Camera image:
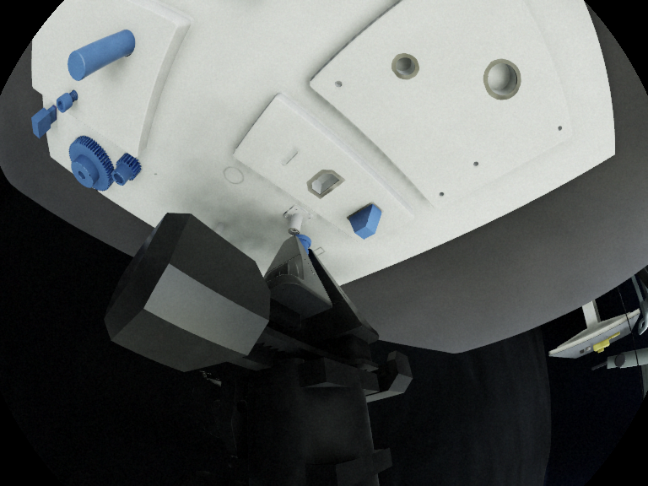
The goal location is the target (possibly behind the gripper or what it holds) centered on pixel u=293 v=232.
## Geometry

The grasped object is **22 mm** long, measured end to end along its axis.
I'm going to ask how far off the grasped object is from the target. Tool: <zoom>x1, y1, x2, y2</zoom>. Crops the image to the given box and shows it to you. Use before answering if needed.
<zoom>260, 200, 360, 300</zoom>
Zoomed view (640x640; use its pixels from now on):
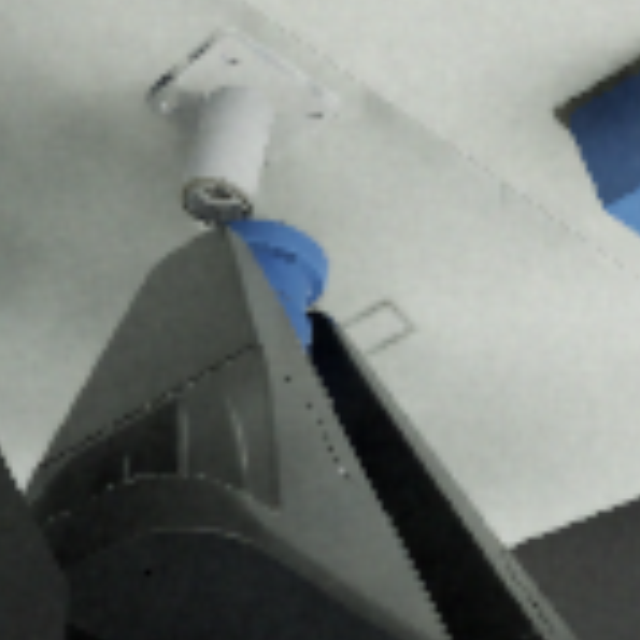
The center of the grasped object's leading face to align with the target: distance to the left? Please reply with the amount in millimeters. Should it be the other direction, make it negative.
7
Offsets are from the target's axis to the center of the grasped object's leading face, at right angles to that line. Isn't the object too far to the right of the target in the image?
Yes
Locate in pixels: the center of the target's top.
(214,204)
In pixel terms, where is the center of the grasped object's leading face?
(268,254)
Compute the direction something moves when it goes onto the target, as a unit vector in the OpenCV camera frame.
[0.13, -0.80, 0.59]
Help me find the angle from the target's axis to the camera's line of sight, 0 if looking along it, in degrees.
53°
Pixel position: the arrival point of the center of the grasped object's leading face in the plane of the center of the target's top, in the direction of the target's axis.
(272,233)
